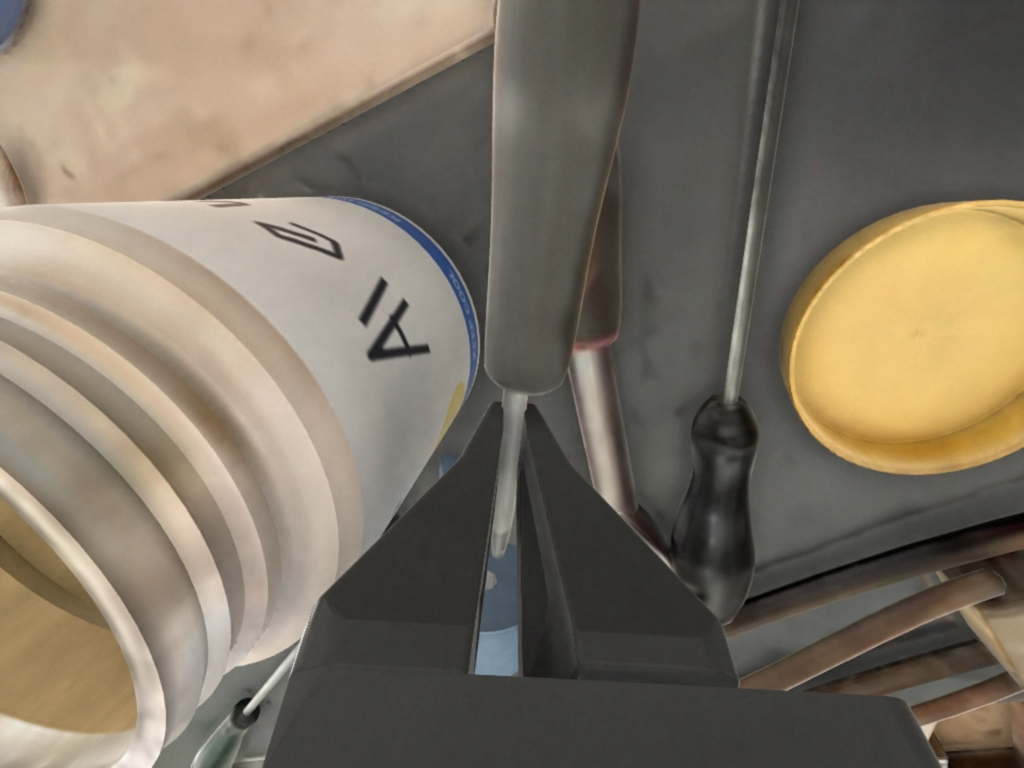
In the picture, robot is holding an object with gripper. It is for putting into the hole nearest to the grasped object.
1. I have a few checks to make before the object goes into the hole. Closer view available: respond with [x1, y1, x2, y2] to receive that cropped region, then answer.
[420, 480, 570, 630]
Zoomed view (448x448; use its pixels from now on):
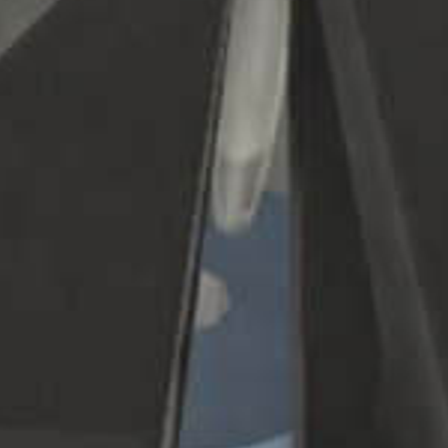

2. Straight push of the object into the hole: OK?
No. Swing the object's tail end 7 degrees further from the camera, pivoting on its leading end. Shift the object 3.6 mm to the left and 1.8 mm nearer to the camera. Then guide it straight in.

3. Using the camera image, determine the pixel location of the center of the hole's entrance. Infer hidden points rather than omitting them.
(190,297)

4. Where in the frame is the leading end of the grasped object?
(232,223)

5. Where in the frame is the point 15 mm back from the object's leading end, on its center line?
(244,122)

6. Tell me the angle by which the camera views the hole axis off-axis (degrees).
44 degrees

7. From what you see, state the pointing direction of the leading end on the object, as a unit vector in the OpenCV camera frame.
[-0.09, 0.86, 0.50]

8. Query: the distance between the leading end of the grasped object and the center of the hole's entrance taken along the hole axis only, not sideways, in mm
9.1 mm

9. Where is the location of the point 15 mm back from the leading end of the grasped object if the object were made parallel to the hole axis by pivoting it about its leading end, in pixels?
(245,109)

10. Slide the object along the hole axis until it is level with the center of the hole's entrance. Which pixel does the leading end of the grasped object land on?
(225,288)

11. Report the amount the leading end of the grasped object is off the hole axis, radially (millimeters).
4.0 mm
